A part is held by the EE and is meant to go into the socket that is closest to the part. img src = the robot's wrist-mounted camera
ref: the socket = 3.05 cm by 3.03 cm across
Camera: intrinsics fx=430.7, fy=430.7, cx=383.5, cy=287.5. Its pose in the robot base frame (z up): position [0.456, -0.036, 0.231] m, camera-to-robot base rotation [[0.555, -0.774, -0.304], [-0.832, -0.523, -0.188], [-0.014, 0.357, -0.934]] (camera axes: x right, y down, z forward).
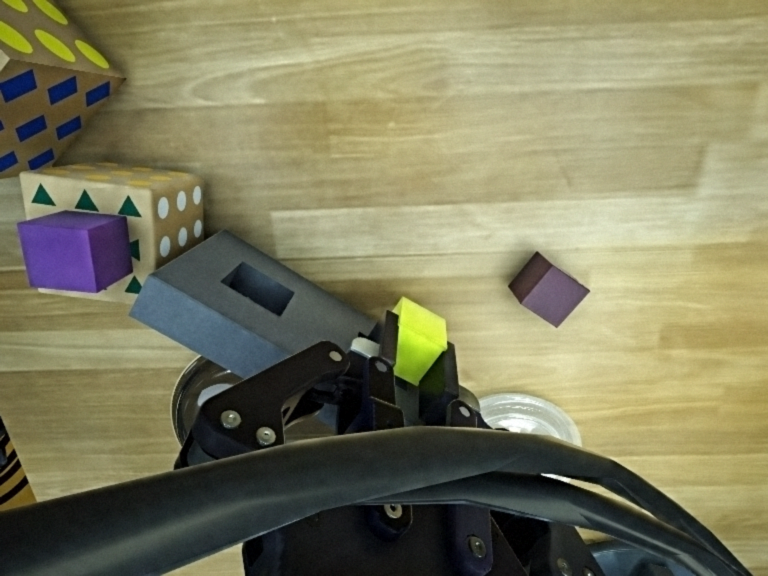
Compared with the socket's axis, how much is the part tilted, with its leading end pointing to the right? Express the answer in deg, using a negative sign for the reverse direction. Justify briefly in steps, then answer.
Leading end at (396,359)
20 mm back along its center line: (417,330)
If it were straight, that would be at (419,329)
The difference has a component of 1.1 px to the left
At about 2.08 px/mm, that's 1.1 / 2.08 = 0.5 mm
Its rear end leans asin(0.5 / 20) = 1° that way, so its leading end points to the right
=> 1
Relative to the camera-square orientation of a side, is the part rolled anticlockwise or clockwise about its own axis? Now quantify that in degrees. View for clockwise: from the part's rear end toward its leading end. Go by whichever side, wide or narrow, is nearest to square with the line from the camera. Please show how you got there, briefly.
Across its leading end, its midline runs from (374,347) to (417,370)
Square to the camera, that would run from (375,343) to (416,374)
So it's rolled about 17° anticlockwise
=> anticlockwise, 17°
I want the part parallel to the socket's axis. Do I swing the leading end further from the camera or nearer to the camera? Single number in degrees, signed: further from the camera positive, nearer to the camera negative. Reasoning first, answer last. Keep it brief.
Leading end at (396,359)
20 mm back along its center line: (417,330)
If it were straight, that would be at (419,329)
The difference has a component of 1.9 px nearer to the camera
At about 0.69 px/mm, that's 1.9 / 0.69 = 2.8 mm
Its rear end leans asin(2.8 / 20) = 8° that way, so its leading end points further from the camera
=> -8
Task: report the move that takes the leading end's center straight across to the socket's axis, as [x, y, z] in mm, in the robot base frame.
[0.0, 5.2, -1.7]
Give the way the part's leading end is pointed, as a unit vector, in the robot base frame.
[-0.99, -0.07, -0.12]
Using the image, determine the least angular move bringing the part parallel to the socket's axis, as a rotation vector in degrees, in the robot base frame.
[0, 7, -4]
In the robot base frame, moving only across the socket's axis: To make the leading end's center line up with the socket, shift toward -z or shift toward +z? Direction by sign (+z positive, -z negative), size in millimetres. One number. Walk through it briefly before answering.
Move to the right ≈ -5.5 mm, along [0.00, -0.95, 0.31]
Move further from the camera ≈ 0.0 mm, along [0.00, -0.31, -0.95]
z: -5.5 × 0.31 + 0.0 × -0.95 = -1.7 mm
=> -1.7
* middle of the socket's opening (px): (381,359)
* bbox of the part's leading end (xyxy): [371, 333, 418, 386]
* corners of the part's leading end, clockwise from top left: (376,333), (418,355), (417,386), (371,363)
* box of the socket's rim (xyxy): [353, 331, 407, 391]
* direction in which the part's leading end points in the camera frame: [-0.49, 0.76, 0.43]
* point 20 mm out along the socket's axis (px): (404,330)
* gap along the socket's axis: 5.3 mm
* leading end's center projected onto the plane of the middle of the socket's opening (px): (390,366)
